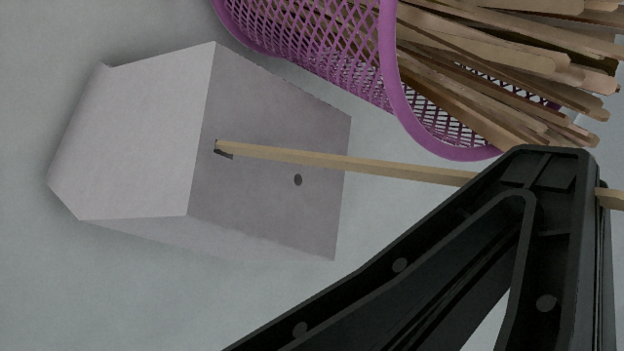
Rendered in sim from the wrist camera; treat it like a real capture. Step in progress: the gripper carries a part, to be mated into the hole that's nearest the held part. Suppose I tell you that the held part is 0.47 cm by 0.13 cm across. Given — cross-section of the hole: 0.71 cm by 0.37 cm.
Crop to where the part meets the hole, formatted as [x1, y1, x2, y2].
[130, 40, 310, 220]
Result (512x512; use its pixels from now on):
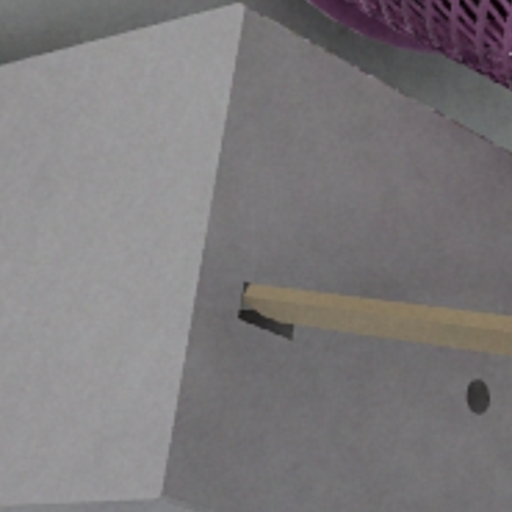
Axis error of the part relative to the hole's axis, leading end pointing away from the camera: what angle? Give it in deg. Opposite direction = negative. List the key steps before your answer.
Leading end at (255, 301)
30 mm back along its center line: (466, 330)
If it were straight, that would be at (506, 269)
The difference has a component of 40.3 px towards the camera
At about 7.98 px/mm, that's 40.3 / 7.98 = 5.1 mm
Its back end leans asin(5.1 / 30) = 10° that way, so its leading end points away from the camera
So: 10
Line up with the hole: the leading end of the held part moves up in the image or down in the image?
down
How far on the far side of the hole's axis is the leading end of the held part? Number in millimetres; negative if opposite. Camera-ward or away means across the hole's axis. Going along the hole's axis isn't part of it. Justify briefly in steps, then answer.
Leading end at (255, 301), hole at (268, 310)
Gap along the axis ≈ 5.7 mm
Pushed straight in, it lands at (213, 307)
Its miss has a component of 54.0 px towards the camera
Scale that way ≈ 7.84 px/mm
Offset = 54.0 / 7.84 = 6.9 mm
So: -6.9
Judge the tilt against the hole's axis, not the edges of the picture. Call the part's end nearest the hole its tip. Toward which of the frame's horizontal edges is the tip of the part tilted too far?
Toward the top edge
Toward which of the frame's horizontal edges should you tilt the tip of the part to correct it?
Toward the bottom edge
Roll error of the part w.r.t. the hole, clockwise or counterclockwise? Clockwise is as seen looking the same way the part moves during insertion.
clockwise
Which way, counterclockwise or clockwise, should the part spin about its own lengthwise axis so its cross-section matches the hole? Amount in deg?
13 degrees counterclockwise
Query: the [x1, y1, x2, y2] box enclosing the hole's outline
[237, 280, 297, 340]
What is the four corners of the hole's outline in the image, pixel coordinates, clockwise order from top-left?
(244, 280), (297, 303), (291, 340), (237, 318)
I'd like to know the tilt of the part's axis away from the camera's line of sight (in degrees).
35
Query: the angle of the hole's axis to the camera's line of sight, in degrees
44
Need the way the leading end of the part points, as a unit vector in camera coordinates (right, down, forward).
[-0.66, -0.11, 0.74]
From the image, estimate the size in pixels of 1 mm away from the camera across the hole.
7.6
